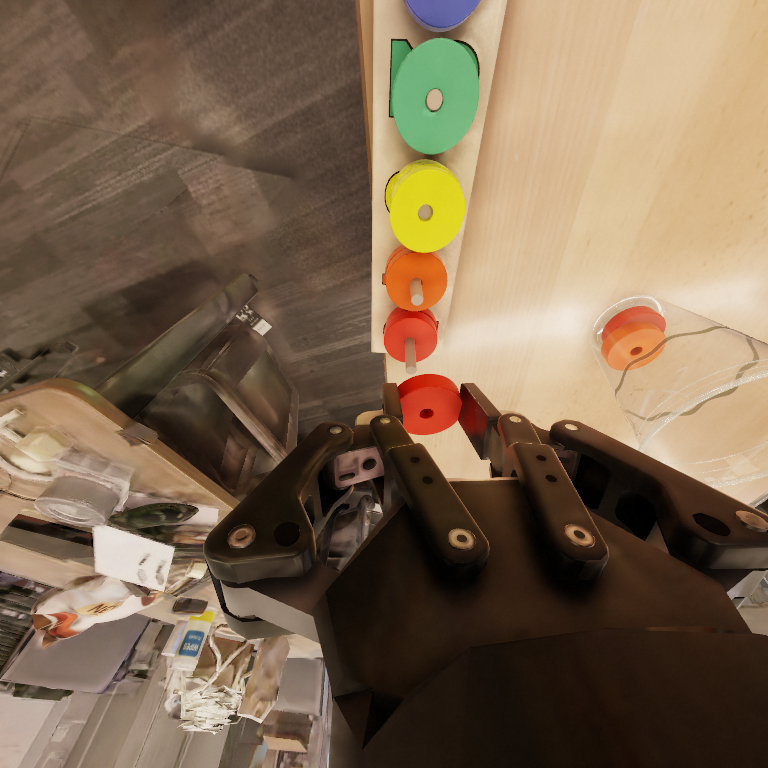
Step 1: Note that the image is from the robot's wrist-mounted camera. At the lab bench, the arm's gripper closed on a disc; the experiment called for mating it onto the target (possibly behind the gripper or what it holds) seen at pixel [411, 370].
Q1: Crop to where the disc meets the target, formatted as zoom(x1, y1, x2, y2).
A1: zoom(370, 330, 480, 440)
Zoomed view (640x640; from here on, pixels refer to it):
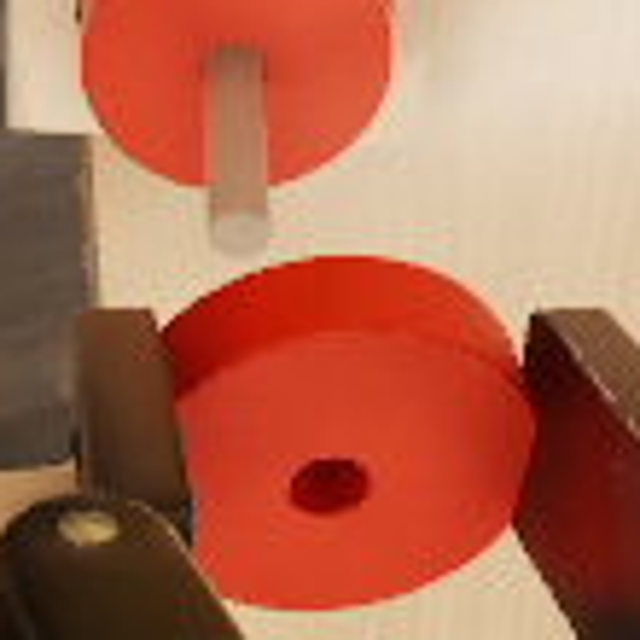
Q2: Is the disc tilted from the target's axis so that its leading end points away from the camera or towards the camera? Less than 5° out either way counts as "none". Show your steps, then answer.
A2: If it were straight, the disc would be seen about 44° from end-on
It's seen about 46° from end-on
Its back end leans 46 - 44 = 2° away from the camera, so its leading end points towards the camera
Answer: none
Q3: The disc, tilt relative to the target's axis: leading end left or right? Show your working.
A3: Leading end at (318, 402)
10 mm back along its center line: (336, 482)
If it were straight, that would be at (326, 480)
The difference has a component of 9.5 px right
At about 11.34 px/mm, that's 9.5 / 11.34 = 0.8 mm
Its back end leans asin(0.8 / 10) = 5° that way, so its leading end points left
Answer: Left
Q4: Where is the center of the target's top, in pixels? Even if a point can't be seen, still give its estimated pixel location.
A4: (239, 236)
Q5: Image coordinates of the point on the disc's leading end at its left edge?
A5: (122, 429)
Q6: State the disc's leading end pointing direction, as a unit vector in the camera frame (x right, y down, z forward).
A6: [-0.06, -0.67, 0.74]
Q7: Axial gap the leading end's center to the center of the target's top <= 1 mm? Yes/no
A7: No
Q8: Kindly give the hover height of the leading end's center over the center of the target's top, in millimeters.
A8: 26.7 mm
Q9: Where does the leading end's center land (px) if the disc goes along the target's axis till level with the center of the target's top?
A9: (301, 224)
